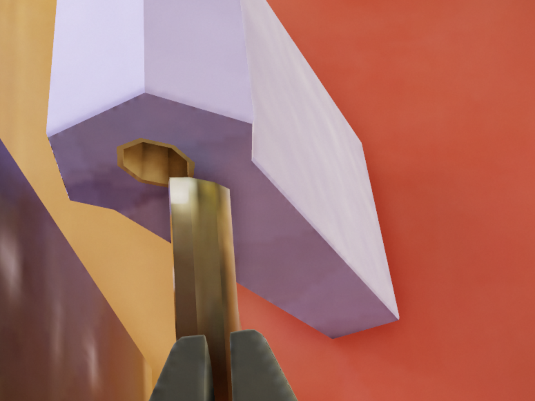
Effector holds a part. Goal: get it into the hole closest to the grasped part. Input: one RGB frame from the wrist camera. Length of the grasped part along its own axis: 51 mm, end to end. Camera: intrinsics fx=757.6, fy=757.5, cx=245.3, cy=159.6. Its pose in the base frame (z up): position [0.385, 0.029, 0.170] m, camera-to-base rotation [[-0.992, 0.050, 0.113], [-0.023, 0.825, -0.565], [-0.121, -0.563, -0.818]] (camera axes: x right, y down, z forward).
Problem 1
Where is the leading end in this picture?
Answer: (198, 181)
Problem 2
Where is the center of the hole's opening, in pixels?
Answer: (156, 164)
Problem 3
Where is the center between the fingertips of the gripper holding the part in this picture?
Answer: (223, 369)
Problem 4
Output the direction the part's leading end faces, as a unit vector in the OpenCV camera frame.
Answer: [-0.08, -0.95, 0.29]
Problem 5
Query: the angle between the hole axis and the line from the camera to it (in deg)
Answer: 55°
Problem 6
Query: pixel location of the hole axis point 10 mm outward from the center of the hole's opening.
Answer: (157, 233)
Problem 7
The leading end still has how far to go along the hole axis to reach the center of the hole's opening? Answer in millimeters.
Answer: 2.9 mm
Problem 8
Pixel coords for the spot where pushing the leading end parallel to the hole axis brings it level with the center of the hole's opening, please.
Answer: (197, 162)
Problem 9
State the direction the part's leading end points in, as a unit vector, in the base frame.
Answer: [0.06, -0.95, 0.31]
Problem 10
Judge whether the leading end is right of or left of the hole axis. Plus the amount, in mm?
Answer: right, 5.2 mm
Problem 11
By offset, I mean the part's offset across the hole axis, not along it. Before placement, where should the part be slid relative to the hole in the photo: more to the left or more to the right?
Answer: It should be slid more to the left.
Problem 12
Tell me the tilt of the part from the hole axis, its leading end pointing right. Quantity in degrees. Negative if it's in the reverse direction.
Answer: -1
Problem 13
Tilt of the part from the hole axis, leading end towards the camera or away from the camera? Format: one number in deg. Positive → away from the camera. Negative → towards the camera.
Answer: -18
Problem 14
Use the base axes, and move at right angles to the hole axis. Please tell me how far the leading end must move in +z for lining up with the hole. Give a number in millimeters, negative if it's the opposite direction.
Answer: +0.8
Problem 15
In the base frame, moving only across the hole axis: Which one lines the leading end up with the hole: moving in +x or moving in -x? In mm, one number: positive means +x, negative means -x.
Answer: +5.1
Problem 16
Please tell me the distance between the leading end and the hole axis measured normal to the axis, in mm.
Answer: 5.2 mm
